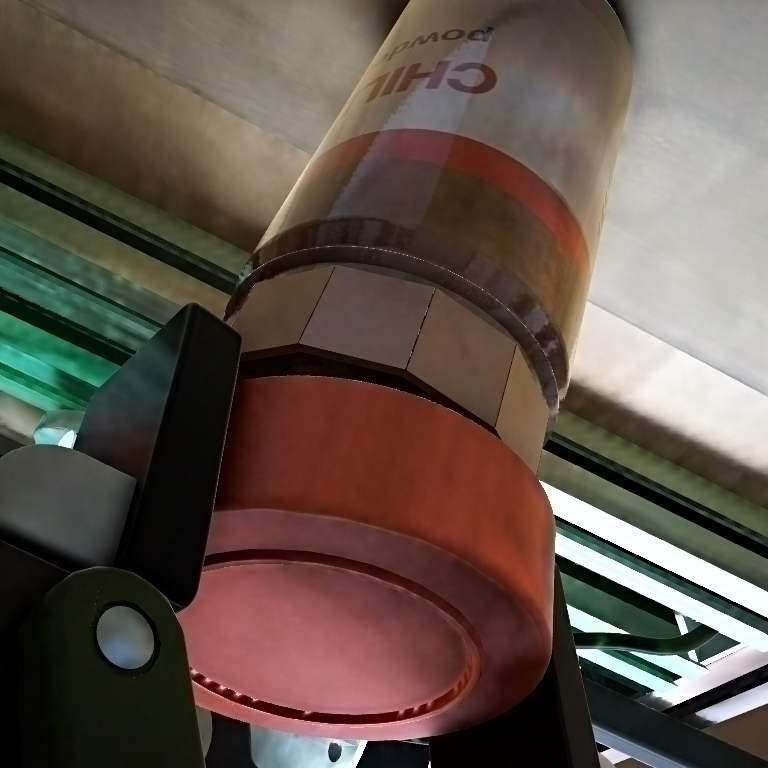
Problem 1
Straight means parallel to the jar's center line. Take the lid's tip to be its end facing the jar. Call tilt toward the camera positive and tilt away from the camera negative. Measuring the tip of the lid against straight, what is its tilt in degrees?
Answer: -6°
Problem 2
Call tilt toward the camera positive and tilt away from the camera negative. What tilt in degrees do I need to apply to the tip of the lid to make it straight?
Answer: +6°
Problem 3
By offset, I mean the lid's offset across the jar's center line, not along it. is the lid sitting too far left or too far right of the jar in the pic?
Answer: too far right
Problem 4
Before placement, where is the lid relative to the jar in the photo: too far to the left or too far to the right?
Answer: It's too far to the right.
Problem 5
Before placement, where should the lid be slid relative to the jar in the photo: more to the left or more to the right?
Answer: It should be slid more to the left.
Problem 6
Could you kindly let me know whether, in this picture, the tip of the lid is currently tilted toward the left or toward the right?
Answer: The tip is tilted toward the left.
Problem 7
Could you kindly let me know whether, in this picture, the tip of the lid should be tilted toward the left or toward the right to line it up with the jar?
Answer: The tip should be tilted toward the right.
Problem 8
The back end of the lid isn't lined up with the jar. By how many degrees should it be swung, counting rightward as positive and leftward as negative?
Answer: -8°
